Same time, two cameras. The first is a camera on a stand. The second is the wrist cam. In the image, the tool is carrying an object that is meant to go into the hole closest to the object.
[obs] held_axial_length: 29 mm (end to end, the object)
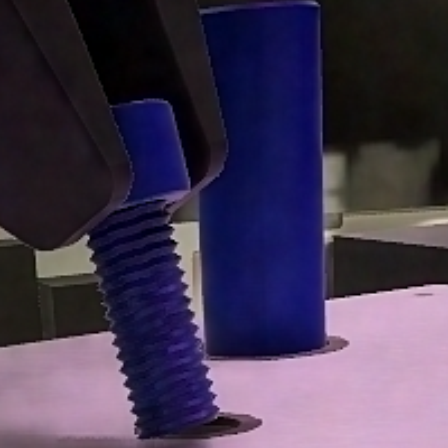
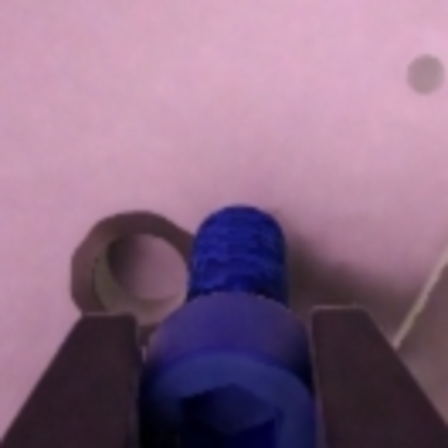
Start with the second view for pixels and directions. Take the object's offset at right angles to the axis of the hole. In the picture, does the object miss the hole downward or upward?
It misses upward in the picture.
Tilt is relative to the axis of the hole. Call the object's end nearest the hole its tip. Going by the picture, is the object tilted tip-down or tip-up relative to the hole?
tip-up
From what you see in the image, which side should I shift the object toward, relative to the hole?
The left
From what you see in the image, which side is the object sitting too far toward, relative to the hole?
The right
